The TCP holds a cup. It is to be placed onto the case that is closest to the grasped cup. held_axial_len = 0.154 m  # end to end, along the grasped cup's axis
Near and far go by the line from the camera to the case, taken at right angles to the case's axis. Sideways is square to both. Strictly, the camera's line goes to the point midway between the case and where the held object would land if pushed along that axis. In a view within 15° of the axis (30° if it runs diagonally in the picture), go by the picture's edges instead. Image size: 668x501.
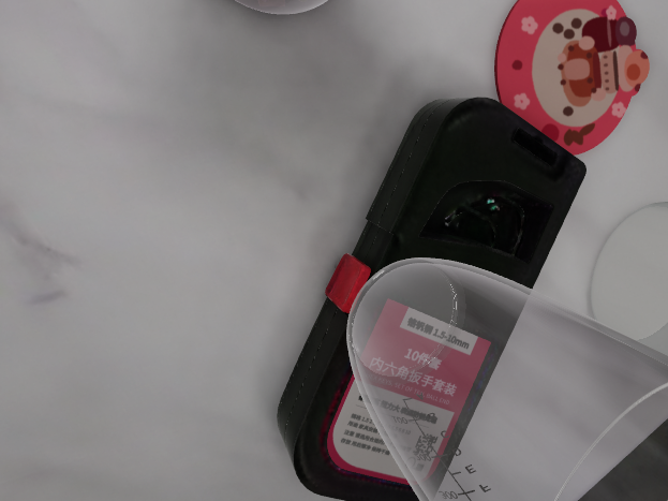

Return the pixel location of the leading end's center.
(404, 317)

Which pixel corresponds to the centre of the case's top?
(445, 309)

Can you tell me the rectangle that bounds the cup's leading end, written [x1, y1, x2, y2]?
[345, 257, 456, 375]

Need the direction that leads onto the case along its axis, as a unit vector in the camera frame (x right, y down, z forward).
[-0.43, -0.15, 0.89]

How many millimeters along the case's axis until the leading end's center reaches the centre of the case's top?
5 mm

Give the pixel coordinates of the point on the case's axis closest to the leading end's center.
(450, 313)

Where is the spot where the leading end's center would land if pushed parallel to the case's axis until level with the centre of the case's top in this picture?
(399, 313)

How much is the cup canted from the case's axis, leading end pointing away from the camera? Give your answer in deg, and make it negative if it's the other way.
-4

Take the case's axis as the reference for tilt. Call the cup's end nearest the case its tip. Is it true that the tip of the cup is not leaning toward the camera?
No

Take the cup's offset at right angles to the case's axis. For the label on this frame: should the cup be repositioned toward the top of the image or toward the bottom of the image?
Top

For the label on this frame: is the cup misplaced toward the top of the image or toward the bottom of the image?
Bottom

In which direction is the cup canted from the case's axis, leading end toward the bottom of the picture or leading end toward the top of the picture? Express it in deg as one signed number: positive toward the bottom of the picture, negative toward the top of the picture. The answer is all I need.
-1

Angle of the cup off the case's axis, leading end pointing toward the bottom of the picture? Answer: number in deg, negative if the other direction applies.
-1

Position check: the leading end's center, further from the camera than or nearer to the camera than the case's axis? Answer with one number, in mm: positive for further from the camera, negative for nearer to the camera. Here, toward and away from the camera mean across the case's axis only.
-21

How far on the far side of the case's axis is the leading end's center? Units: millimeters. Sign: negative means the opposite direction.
-21

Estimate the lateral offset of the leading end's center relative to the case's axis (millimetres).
26 mm
